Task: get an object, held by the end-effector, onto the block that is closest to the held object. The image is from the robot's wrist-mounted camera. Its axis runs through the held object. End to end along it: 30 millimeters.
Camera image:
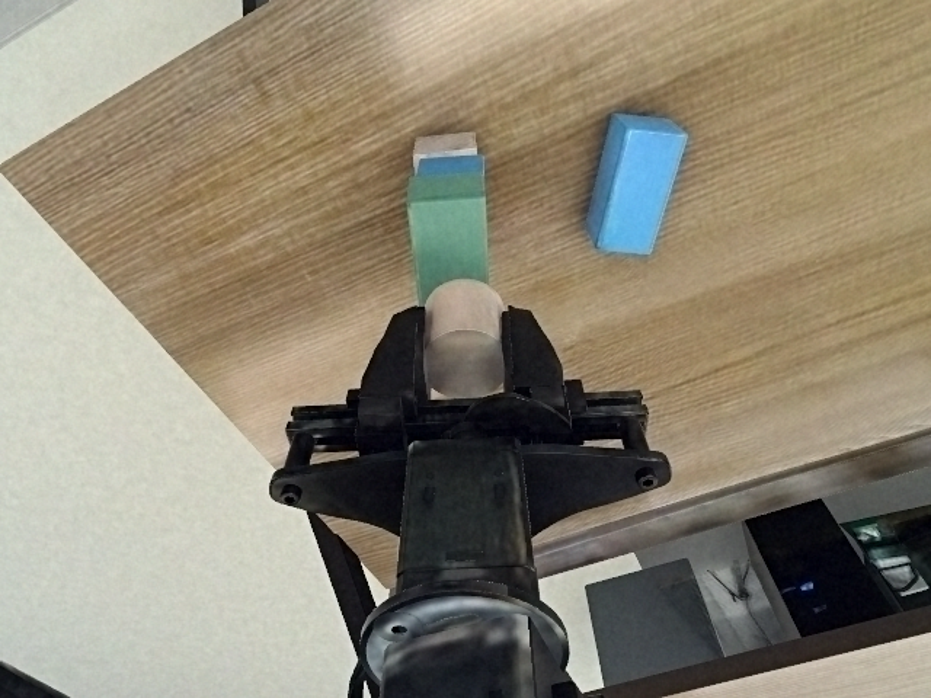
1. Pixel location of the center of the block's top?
(451, 272)
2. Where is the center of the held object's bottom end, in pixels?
(464, 312)
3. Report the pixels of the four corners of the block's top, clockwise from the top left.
(406, 201), (486, 197), (491, 334), (422, 338)
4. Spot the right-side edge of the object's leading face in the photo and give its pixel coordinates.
(504, 313)
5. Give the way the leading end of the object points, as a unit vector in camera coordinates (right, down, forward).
[-0.01, -0.61, 0.79]
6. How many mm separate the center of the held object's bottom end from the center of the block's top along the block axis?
34 mm
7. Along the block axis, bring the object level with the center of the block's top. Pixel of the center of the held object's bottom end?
(463, 269)
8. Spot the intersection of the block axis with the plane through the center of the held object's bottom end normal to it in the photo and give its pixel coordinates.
(451, 316)
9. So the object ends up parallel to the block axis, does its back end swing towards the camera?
Yes
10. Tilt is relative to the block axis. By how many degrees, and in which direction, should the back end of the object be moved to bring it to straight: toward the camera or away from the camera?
3°, toward the camera
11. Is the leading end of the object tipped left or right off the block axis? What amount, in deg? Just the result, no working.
0 degrees
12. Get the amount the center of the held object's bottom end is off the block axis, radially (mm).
5 mm
